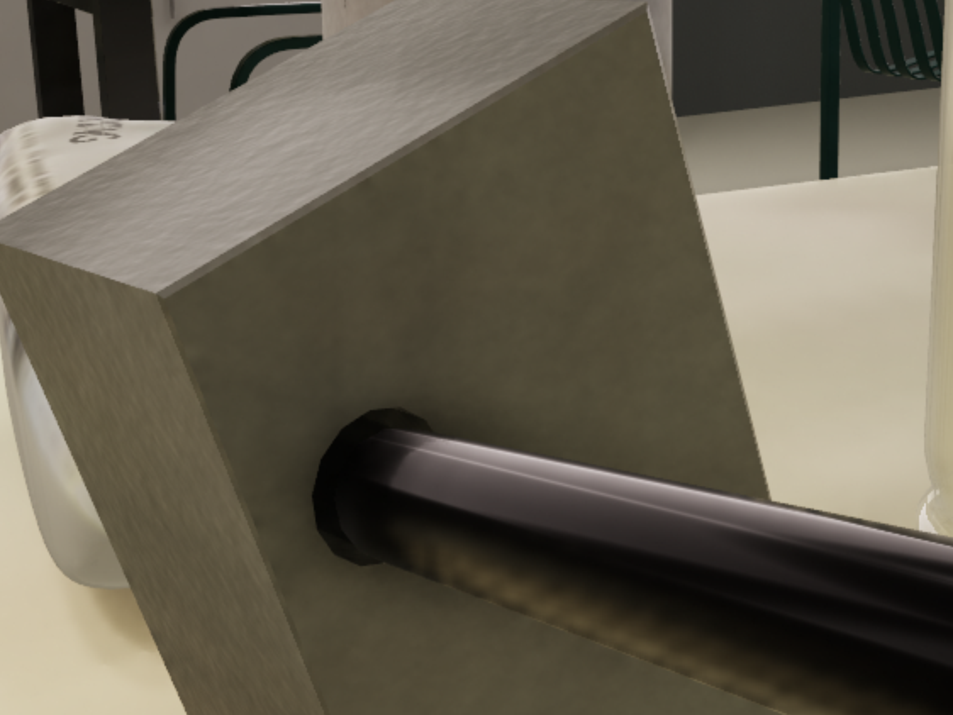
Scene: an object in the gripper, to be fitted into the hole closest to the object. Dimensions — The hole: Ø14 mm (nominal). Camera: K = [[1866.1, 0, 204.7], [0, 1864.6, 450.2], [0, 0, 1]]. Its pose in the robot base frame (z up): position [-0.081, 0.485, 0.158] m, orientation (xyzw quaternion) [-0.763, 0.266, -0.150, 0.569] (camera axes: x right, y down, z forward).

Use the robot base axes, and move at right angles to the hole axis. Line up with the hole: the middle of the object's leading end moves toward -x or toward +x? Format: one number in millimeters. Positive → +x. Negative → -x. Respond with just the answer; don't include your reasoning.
-0.6
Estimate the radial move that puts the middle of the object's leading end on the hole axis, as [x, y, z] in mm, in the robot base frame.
[-0.6, 0.0, 0.4]
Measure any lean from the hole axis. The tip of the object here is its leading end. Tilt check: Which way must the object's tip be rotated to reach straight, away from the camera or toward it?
The tip must be rotated 15° toward the camera.
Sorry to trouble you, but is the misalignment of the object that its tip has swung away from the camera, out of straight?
Yes
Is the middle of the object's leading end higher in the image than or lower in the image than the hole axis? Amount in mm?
Lower, 0.1 mm
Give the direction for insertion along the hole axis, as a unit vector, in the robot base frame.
[0.08, 1.00, 0.00]
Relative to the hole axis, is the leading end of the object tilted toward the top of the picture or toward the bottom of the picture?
Down
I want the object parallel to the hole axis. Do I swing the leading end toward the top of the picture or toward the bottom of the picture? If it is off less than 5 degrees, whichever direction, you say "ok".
ok
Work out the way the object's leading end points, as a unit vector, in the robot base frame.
[0.27, 0.95, -0.18]
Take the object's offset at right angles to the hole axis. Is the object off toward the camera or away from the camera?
away from the camera
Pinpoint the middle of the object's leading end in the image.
(398, 495)
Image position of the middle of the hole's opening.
(380, 487)
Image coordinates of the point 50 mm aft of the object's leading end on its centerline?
(745, 596)
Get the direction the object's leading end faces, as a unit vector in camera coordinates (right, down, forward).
[-0.31, -0.10, 0.95]
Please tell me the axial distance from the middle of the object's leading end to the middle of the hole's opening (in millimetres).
1.8 mm
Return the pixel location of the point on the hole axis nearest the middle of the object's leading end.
(392, 492)
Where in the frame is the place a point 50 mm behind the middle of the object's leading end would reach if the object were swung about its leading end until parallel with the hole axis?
(881, 696)
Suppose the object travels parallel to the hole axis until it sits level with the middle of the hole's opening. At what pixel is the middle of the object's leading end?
(386, 490)
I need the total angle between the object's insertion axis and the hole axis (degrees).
15 degrees
